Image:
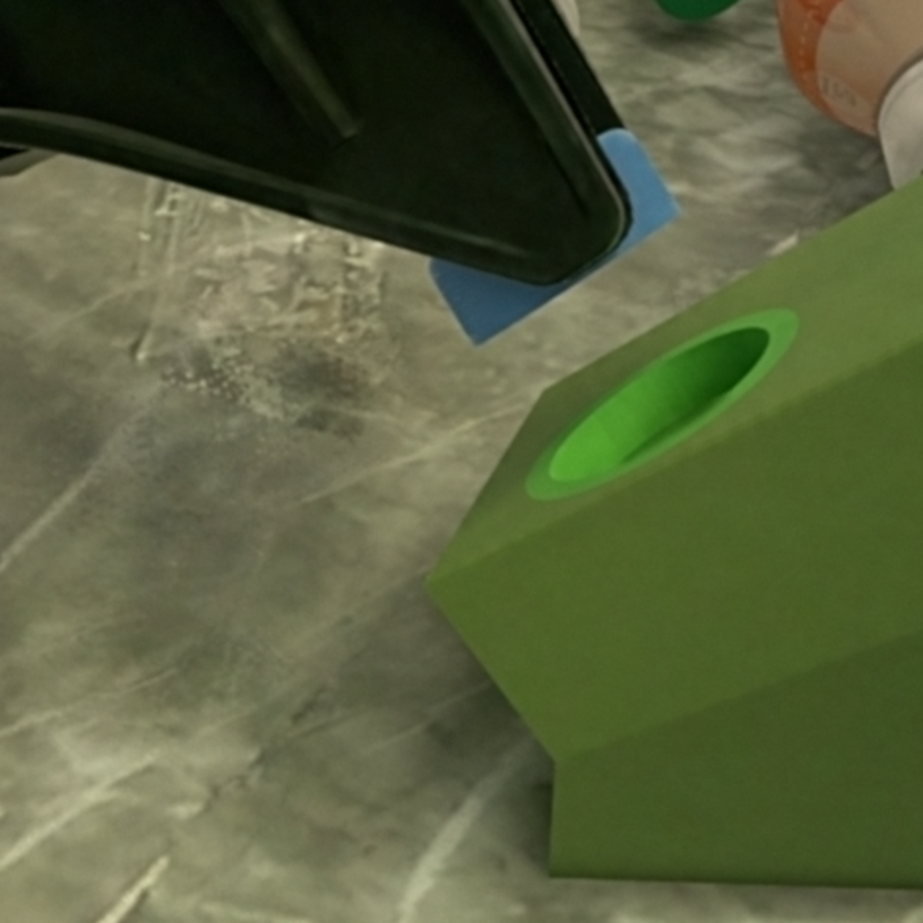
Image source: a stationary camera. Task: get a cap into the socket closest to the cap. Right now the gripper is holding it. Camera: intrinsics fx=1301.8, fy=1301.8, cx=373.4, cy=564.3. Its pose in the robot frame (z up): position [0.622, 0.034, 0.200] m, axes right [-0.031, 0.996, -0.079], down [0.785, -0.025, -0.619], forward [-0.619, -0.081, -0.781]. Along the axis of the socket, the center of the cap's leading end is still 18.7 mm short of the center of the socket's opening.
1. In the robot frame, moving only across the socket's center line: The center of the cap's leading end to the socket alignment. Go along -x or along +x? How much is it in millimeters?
+x, 6.6 mm
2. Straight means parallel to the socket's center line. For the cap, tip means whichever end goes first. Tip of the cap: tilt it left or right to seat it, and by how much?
Right by 2°
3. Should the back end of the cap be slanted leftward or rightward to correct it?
It should be slanted leftward.
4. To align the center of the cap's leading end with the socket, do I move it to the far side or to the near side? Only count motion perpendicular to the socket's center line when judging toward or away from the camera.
Near side
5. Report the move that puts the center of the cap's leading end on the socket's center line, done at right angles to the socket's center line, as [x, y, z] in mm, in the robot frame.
[6.6, -0.1, 4.0]
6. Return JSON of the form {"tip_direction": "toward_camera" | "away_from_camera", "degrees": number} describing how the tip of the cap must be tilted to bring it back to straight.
{"tip_direction": "away_from_camera", "degrees": 7}
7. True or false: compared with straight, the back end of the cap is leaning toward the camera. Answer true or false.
false
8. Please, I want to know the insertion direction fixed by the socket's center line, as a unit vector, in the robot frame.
[0.44, 0.55, -0.71]
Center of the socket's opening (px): (655, 403)
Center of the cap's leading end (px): (575, 280)
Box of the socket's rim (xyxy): [549, 327, 769, 480]
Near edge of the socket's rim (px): (675, 433)
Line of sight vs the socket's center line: 75°
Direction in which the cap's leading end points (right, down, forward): [0.55, 0.83, 0.12]
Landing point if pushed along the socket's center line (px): (648, 390)
